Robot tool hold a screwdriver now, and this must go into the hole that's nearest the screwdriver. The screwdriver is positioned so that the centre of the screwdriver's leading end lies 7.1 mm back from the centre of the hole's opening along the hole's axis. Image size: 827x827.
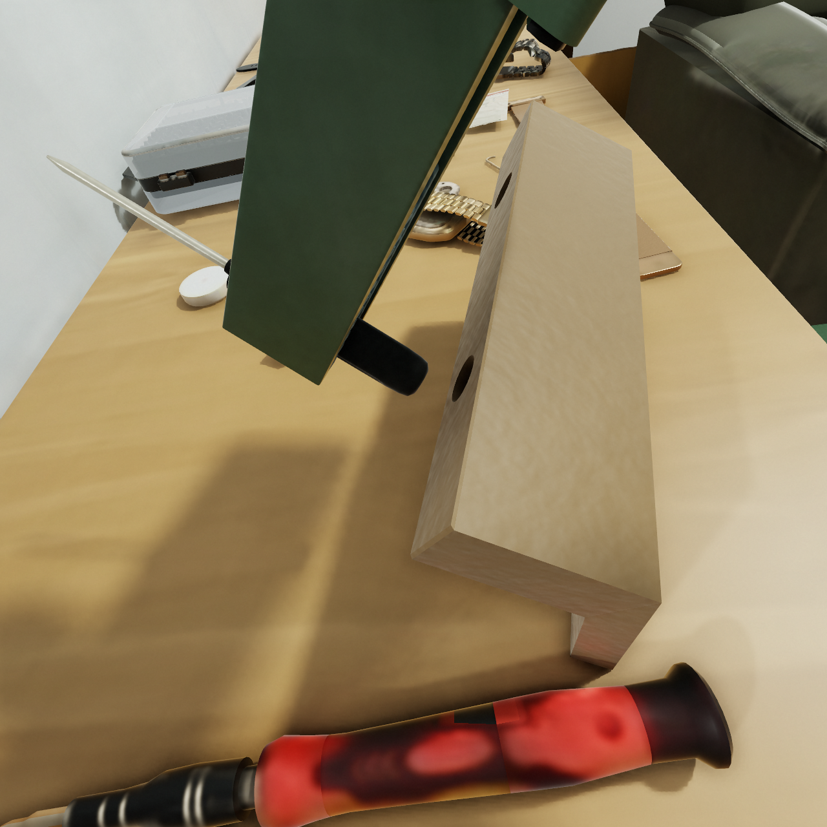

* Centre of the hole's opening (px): [462, 378]
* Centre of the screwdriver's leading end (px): [420, 381]
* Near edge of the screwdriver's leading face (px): [422, 382]
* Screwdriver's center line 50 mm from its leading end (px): [228, 265]
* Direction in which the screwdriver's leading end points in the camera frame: [0.85, 0.51, 0.13]
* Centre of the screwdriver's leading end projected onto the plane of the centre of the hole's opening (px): [448, 392]
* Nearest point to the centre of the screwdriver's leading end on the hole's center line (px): [432, 366]
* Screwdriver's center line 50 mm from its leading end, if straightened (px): [210, 297]
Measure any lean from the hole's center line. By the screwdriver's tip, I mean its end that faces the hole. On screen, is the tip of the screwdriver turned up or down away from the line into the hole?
down
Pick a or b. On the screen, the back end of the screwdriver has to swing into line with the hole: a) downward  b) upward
a
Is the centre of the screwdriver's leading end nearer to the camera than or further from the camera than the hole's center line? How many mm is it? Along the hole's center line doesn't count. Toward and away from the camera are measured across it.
Further, 8.6 mm
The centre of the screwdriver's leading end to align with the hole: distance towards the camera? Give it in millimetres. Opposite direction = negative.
8.6
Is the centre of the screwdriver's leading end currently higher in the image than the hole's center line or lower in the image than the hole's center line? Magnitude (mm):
Lower, 4.1 mm
